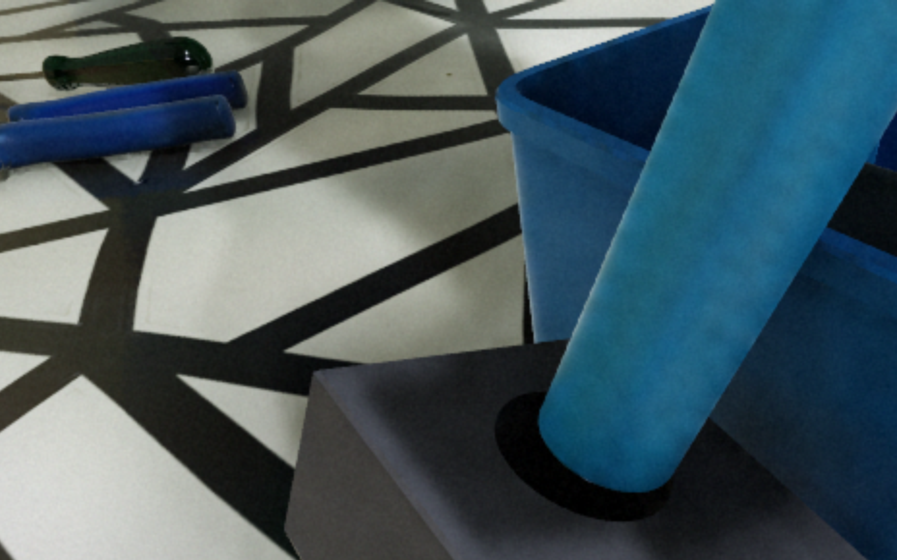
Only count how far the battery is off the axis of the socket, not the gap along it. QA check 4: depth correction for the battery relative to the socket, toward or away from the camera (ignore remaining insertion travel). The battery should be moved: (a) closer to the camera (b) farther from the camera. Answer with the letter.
a

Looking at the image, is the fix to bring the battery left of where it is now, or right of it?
The fix is to bring it left.

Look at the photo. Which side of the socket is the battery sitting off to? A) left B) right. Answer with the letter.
B

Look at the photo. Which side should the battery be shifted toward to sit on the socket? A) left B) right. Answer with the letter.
A
